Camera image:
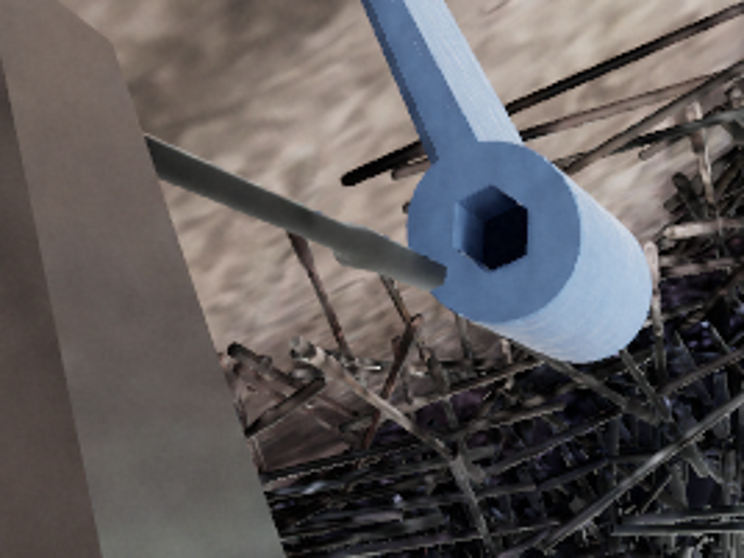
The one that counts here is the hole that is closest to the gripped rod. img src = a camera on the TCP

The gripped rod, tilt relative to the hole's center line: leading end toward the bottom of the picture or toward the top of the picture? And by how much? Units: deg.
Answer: Up, 1°
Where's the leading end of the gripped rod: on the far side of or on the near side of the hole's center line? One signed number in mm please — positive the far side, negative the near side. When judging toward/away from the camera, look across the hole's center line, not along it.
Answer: 2.2
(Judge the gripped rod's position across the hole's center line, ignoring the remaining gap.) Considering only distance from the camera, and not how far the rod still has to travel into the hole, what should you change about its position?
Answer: Move it closer to the camera
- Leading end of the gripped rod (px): (435, 277)
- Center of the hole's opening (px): (490, 228)
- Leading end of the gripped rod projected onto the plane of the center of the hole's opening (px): (443, 281)
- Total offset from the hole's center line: 8.1 mm
